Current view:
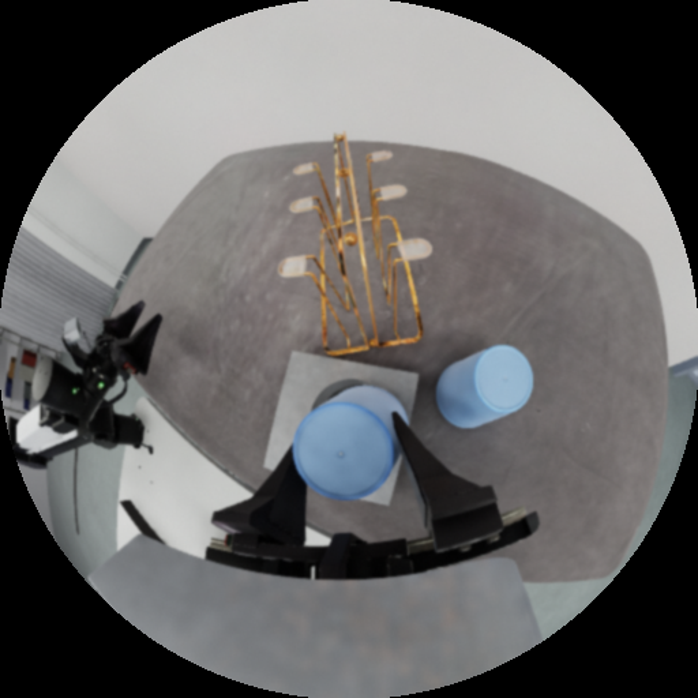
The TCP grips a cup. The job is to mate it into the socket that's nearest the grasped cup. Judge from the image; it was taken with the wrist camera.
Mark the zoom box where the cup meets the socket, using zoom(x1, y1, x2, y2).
zoom(280, 310, 500, 530)
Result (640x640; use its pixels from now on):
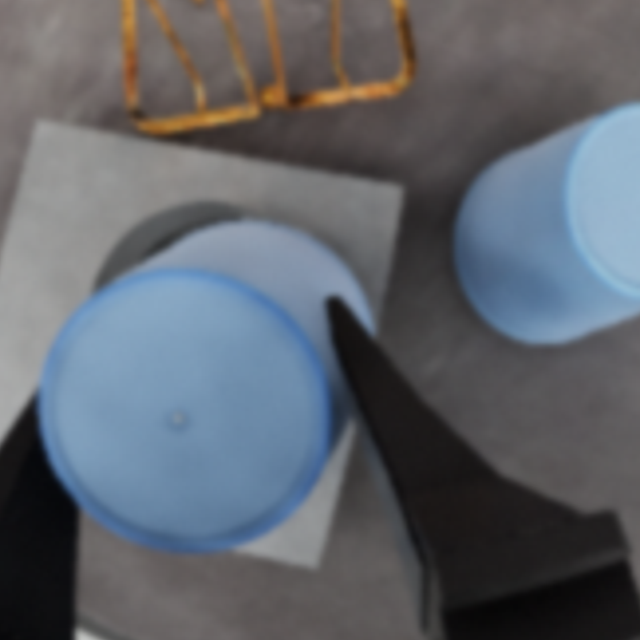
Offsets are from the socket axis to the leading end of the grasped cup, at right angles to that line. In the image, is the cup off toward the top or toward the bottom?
Bottom
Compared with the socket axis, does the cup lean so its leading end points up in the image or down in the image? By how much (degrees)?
Up, 5.5°
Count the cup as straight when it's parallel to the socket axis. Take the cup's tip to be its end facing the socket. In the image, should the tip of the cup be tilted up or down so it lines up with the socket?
down
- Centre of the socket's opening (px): [204, 322]
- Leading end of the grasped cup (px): [246, 345]
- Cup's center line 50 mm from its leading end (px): [224, 369]
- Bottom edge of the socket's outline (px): [204, 443]
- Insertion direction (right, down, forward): [0.19, 0.29, 0.94]
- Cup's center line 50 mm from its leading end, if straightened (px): [223, 351]
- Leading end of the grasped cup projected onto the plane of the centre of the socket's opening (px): [249, 344]
